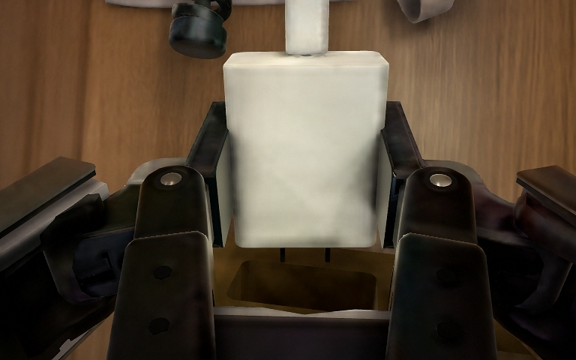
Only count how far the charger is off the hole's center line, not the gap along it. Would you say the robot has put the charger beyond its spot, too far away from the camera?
Yes

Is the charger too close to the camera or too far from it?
Too far

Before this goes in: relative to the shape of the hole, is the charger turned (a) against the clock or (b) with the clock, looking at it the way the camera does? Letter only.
a

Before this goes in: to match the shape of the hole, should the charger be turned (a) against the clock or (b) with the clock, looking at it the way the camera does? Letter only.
b

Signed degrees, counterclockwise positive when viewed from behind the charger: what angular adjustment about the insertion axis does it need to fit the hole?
-8

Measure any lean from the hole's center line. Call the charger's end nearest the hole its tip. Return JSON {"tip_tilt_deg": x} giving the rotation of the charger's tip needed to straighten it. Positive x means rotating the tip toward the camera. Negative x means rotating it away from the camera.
{"tip_tilt_deg": 6}

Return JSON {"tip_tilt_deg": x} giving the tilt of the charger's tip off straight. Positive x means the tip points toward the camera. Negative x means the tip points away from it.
{"tip_tilt_deg": -6}

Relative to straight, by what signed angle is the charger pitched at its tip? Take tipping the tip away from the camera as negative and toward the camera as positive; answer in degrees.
-6°

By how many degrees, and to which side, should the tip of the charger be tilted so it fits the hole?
3° to the left

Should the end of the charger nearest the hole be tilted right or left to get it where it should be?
left

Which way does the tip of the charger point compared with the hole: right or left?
Right
